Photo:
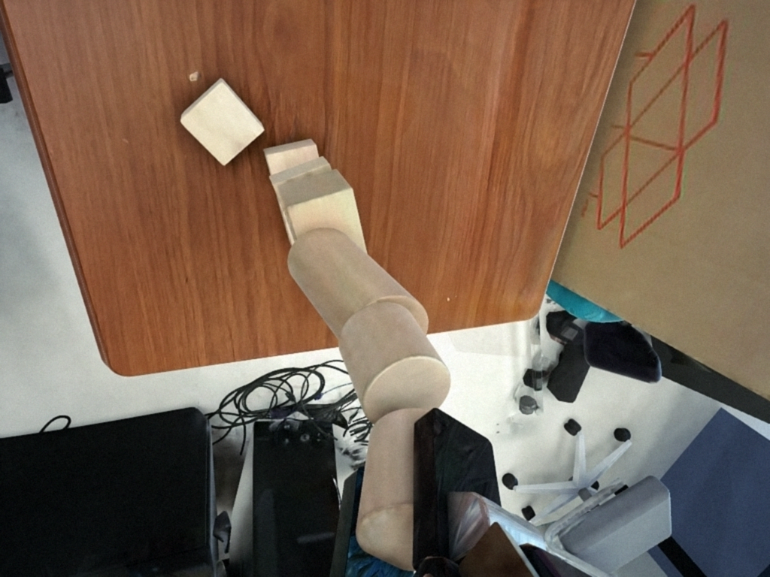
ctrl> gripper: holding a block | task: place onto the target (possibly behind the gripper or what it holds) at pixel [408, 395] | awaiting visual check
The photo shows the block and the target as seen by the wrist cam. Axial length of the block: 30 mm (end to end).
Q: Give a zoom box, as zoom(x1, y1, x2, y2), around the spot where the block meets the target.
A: zoom(320, 350, 510, 540)
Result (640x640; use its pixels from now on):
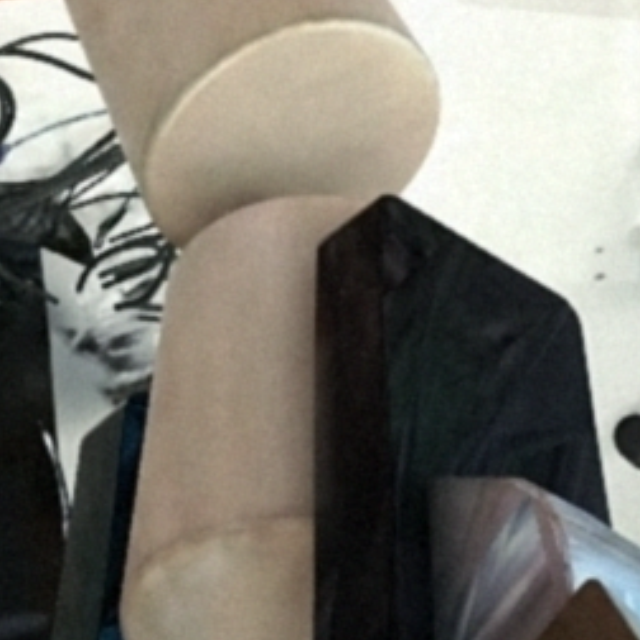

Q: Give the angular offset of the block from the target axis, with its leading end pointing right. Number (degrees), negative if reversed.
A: 22

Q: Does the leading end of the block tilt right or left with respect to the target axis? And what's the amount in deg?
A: Right, 22°

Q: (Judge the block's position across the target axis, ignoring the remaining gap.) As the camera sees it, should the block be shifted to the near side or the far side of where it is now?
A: the near side

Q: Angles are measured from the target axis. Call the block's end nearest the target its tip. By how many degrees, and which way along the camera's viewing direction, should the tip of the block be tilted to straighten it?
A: 9° toward the camera

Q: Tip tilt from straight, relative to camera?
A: 9° away from the camera.
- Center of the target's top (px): (297, 153)
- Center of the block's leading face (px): (327, 306)
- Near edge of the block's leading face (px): (280, 193)
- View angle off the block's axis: 51°
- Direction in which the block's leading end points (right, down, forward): [0.09, -0.53, 0.84]
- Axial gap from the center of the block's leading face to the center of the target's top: 8.0 mm
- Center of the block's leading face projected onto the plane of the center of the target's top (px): (295, 239)
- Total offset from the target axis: 11.1 mm
